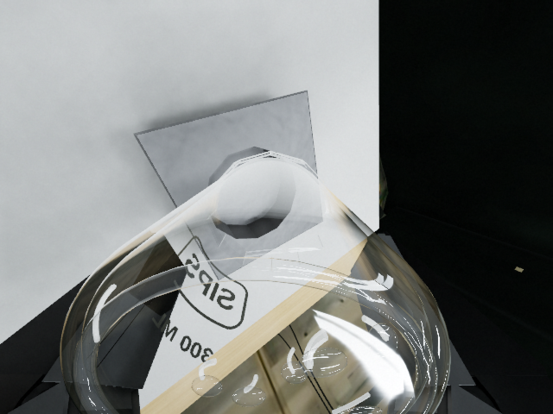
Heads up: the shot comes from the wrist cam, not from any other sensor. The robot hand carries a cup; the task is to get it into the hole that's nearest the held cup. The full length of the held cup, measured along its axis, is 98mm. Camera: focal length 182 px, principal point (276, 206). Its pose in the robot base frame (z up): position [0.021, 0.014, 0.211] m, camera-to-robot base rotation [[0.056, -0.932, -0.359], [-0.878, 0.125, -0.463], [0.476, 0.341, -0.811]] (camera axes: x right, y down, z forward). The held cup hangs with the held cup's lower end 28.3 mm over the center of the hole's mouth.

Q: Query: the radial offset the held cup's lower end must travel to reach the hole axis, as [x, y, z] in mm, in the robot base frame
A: [0.3, -0.6, 0.0]
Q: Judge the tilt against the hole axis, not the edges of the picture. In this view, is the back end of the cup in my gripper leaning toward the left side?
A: Yes
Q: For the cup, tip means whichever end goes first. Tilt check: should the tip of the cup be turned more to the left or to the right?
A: left
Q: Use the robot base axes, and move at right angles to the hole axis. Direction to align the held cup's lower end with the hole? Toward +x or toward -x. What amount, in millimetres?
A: +x, 0.3 mm
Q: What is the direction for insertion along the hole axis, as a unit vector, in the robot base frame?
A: [0.00, 0.00, -1.00]
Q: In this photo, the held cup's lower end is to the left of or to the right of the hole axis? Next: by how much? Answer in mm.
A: left, 0.6 mm
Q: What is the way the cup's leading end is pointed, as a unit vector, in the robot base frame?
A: [-0.01, -0.48, -0.88]
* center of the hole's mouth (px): (256, 197)
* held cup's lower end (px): (271, 209)
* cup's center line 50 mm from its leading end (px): (268, 252)
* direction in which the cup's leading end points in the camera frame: [0.00, -0.35, 0.94]
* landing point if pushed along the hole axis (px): (255, 197)
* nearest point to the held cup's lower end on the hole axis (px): (272, 209)
